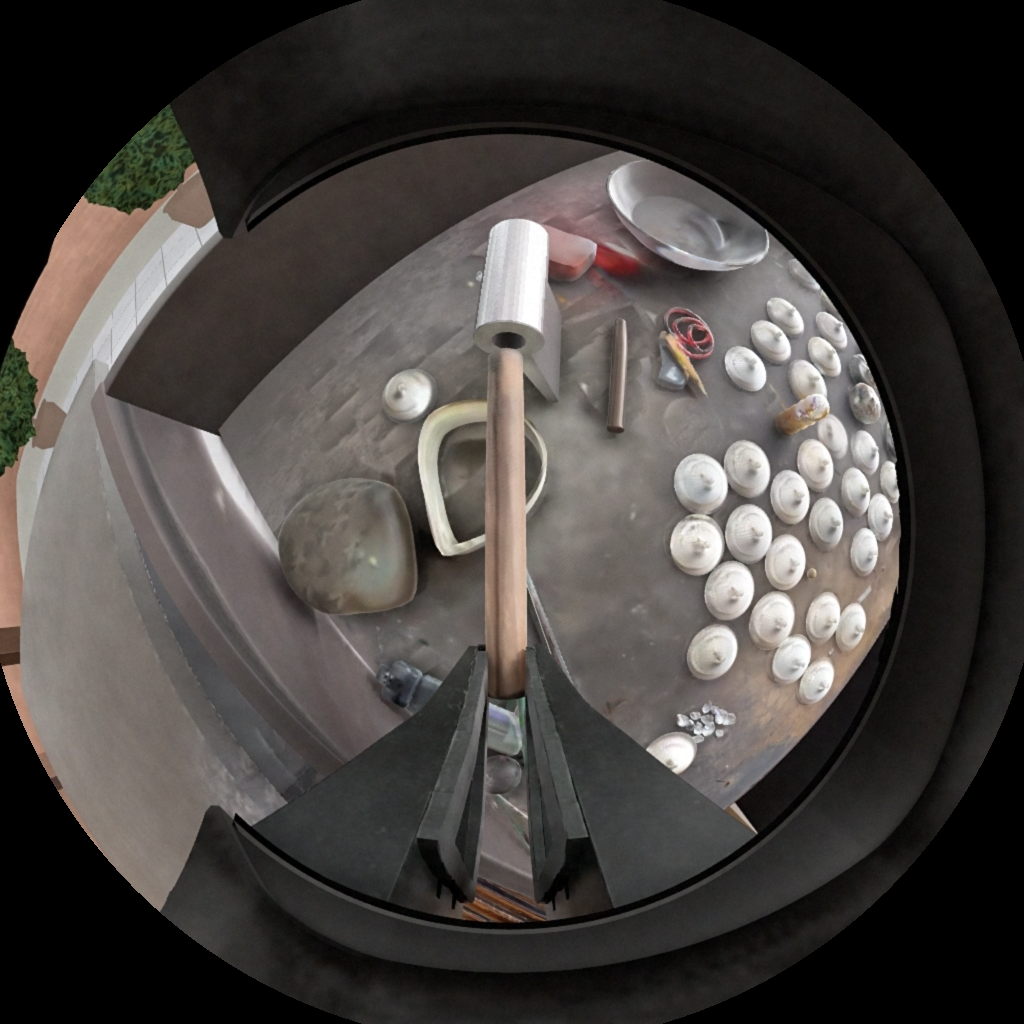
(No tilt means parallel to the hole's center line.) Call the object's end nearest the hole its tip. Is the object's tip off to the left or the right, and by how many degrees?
The left, 4°
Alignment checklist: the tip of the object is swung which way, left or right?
left
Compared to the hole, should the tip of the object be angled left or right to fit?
Right.
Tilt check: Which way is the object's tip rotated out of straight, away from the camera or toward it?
The tip is rotated 8° away from the camera.
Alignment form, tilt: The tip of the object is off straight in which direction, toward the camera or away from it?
The tip is off straight by 8° away from the camera.
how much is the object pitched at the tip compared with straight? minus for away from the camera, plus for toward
-8°
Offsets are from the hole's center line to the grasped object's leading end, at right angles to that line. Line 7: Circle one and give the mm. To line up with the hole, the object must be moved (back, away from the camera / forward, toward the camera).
Back, away from the camera, 5.7 mm
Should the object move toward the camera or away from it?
away
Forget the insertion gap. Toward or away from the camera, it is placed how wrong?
Too much toward the camera
